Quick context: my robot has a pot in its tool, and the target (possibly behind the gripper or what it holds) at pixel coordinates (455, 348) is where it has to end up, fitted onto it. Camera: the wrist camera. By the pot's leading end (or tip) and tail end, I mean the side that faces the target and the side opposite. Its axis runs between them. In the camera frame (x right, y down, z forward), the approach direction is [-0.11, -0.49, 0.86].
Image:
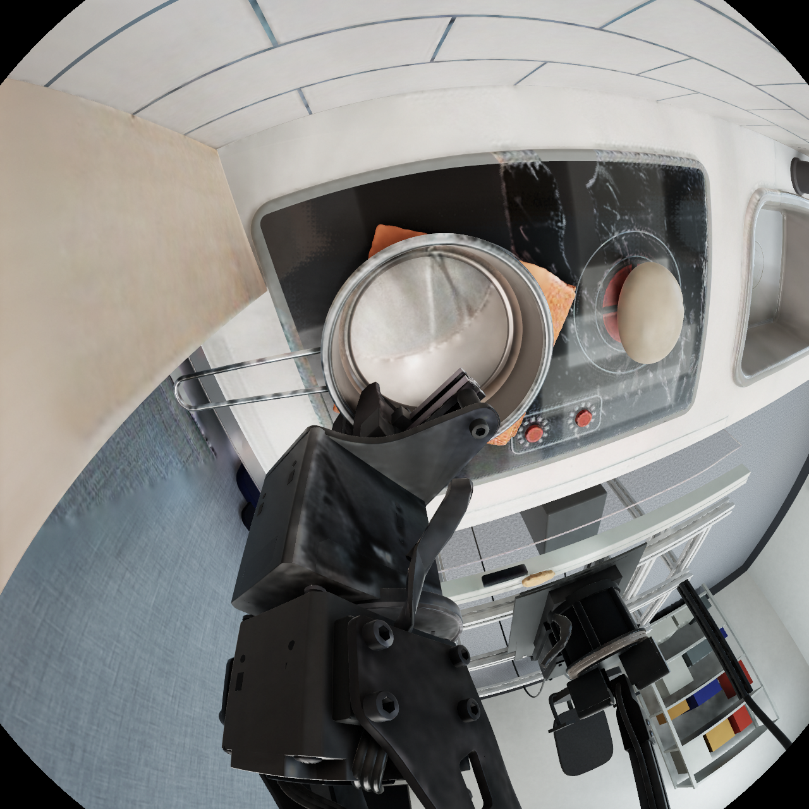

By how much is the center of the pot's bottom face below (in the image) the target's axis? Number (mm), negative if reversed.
-7.6
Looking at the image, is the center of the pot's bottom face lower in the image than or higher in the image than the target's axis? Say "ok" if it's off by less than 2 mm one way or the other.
higher
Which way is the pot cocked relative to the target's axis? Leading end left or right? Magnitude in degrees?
right, 0.2°
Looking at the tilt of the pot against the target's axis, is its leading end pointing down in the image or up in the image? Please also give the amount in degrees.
down, 0.7°
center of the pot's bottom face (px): (432, 336)
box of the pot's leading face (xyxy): [342, 248, 514, 413]
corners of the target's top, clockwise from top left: (377, 213), (578, 283), (506, 448), (329, 419)
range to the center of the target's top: 17.9 cm
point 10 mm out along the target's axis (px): (460, 356)
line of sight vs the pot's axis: 20.7°
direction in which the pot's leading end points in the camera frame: [-0.11, -0.48, 0.87]
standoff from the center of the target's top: 2.4 mm
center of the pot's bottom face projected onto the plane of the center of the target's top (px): (431, 334)
